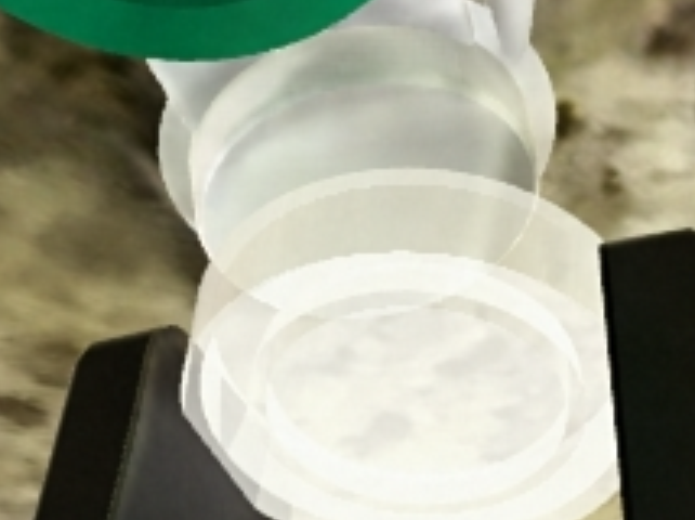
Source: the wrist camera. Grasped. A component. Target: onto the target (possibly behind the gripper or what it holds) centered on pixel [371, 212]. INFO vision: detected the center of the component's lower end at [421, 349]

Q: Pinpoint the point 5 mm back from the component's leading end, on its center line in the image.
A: [418, 402]
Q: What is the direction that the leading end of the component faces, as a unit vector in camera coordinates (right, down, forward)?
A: [0.02, -0.73, 0.68]
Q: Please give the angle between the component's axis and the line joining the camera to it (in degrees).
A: 46
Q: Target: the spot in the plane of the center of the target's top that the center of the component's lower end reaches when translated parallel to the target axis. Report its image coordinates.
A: [398, 229]
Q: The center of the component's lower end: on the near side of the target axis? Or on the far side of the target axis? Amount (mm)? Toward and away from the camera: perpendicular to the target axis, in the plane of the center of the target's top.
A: 2.3 mm to the far side
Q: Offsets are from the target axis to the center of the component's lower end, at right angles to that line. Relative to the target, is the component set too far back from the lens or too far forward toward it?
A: Too far back from the lens, 2.3 mm.
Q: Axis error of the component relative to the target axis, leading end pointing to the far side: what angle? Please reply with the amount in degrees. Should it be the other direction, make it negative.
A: +6
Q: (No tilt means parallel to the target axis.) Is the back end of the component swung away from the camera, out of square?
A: No
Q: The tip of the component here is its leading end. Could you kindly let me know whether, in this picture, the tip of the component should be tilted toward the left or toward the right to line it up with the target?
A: The tip should be tilted toward the left.
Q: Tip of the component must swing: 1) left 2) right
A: 1
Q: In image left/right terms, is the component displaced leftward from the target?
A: No
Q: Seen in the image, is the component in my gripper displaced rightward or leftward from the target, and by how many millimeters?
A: Rightward, 1.8 mm
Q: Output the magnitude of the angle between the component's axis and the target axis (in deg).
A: 12
